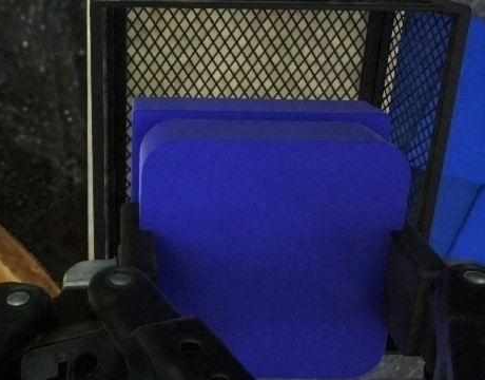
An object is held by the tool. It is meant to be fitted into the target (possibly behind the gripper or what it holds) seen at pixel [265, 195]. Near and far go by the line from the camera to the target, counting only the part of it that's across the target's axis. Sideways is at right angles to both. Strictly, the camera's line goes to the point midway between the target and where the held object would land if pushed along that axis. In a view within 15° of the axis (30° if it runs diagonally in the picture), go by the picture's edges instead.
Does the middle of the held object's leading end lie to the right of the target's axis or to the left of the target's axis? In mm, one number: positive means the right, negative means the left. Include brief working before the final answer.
Leading end at (242, 209), target at (265, 195)
Gap along the axis ≈ 5.0 mm
Pushed straight in, it lands at (240, 202)
Its miss has a component of 25.7 px to the left
Scale that way ≈ 3.48 px/mm
Offset = 25.7 / 3.48 = 7.4 mm
Answer: -7.4
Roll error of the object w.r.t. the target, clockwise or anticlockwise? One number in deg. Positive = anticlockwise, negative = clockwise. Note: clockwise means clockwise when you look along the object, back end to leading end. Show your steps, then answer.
Across its leading end, its midline runs from (130, 208) to (353, 210)
Matched to the target, that would run from (130, 209) to (353, 209)
So it's rolled about 1° clockwise
Answer: -1
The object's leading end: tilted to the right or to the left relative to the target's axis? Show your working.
Leading end at (242, 209)
30 mm back along its center line: (262, 251)
If it were straight, that would be at (258, 258)
The difference has a component of 5.8 px to the right
At about 4.16 px/mm, that's 5.8 / 4.16 = 1.4 mm
Its back end leans asin(1.4 / 30) = 3° that way, so its leading end points to the left
Answer: Left
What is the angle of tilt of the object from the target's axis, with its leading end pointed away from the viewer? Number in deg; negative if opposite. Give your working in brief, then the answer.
If it were straight, the object would be seen about 24° from end-on
It's seen about 22° from end-on
Its back end leans 24 - 22 = 2° toward the viewer, so its leading end points away from the viewer
Answer: 2
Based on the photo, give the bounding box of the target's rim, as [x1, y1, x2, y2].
[101, 6, 459, 351]
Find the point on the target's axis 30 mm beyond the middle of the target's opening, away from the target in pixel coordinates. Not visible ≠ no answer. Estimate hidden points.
(284, 241)
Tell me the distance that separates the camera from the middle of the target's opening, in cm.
19.8 cm
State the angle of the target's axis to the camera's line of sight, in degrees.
24
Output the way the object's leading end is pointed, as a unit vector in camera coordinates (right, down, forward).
[-0.03, -0.31, 0.95]
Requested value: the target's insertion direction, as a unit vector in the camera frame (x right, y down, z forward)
[0.00, -0.37, 0.93]
